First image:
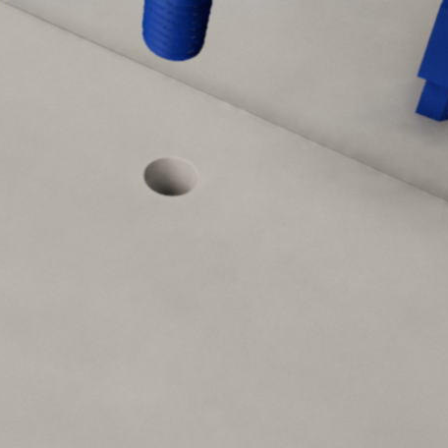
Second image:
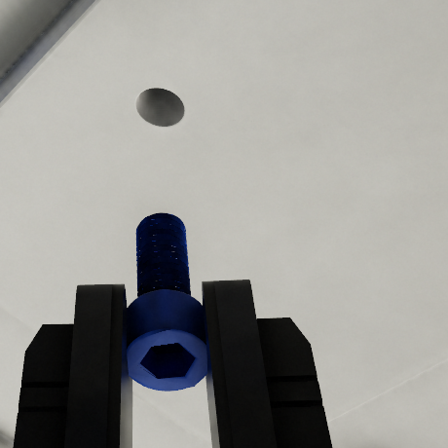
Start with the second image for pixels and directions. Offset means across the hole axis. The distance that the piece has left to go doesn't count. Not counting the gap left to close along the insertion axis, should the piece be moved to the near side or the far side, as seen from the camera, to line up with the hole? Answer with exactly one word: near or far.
far

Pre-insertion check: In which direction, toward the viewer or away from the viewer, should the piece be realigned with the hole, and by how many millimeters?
Away from the viewer, 1.2 mm

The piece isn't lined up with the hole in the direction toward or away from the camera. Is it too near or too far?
Too near

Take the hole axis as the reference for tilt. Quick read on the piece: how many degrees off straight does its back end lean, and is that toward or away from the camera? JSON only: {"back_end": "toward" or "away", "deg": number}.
{"back_end": "toward", "deg": 8}

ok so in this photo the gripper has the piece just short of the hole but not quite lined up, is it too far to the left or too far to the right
too far to the right

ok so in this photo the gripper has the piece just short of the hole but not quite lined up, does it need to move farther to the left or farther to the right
farther to the left

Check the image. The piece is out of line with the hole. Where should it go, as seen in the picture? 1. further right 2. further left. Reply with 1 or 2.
2

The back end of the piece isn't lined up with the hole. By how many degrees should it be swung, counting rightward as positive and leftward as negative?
-11°

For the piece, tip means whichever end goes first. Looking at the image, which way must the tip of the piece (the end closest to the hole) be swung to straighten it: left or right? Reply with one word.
right
